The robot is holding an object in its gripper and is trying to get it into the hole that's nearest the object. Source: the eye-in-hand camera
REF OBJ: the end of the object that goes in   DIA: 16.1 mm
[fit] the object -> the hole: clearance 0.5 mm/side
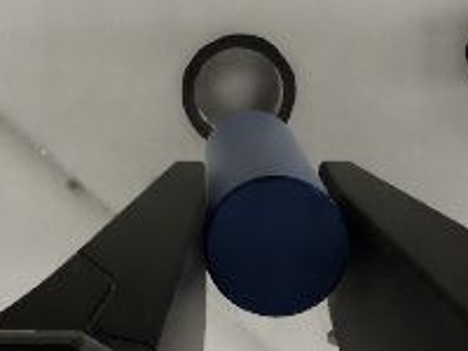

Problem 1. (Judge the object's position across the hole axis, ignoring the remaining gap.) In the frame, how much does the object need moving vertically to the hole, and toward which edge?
9.1 mm, toward the top edge

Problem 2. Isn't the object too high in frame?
No

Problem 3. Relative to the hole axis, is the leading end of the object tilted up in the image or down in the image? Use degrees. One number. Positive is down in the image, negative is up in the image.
-1

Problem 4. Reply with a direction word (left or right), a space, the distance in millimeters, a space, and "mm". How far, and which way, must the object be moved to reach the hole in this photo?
left 1.6 mm

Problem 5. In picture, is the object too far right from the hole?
Yes
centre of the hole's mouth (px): (238,92)
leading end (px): (251,156)
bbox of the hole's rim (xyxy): [193, 47, 283, 136]
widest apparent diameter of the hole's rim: 90 px
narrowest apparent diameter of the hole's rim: 89 px
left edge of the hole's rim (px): (193,92)
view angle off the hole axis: 6 degrees
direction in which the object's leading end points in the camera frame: [0.06, -0.09, 0.99]

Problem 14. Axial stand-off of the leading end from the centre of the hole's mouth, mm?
Unclear when looking along the axis: probably 15 to 32 mm. A side view would help.
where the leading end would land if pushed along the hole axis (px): (246,139)
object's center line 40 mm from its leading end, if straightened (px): (269,216)
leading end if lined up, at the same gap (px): (242,103)
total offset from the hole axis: 9.2 mm
